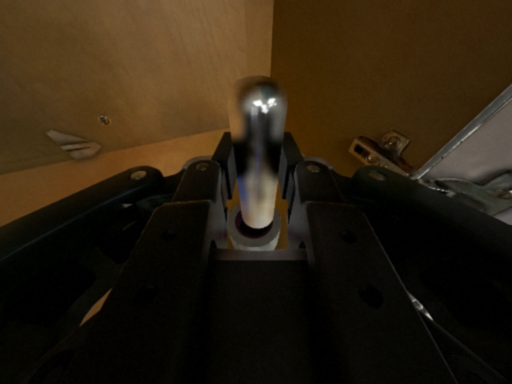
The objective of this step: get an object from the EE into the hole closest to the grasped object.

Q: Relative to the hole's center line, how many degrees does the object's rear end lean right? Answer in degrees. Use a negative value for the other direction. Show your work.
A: Bottom at (257, 215)
50 mm back along its center line: (257, 167)
If it were straight, that would be at (257, 171)
The difference has a component of 0.7 px right
At about 1.7 px/mm, that's 0.7 / 1.7 = 0.4 mm
Its rear end leans asin(0.4 / 50) = 0° that way
Final answer: 0
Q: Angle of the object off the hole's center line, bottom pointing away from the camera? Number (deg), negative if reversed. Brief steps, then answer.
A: If it were straight, the object would be seen about 31° from end-on
It's seen about 34° from end-on
Its rear end leans 34 - 31 = 3° farther from the camera, so its bottom points closer to the camera
Final answer: -3
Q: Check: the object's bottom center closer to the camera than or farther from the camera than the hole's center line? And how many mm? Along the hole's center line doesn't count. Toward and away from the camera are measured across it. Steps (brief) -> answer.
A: Bottom at (257, 215), hole at (253, 220)
Gap along the axis ≈ 15.6 mm
Pushed straight in, it lands at (257, 224)
Its miss has a component of 4.0 px closer to the camera
Scale that way ≈ 0.97 px/mm
Offset = 4.0 / 0.97 = 4.1 mm
Final answer: 4.1 mm closer
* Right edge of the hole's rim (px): (270, 219)
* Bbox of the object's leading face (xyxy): [242, 203, 273, 229]
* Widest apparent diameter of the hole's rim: 32 px
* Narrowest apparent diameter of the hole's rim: 29 px
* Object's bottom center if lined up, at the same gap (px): (253, 211)
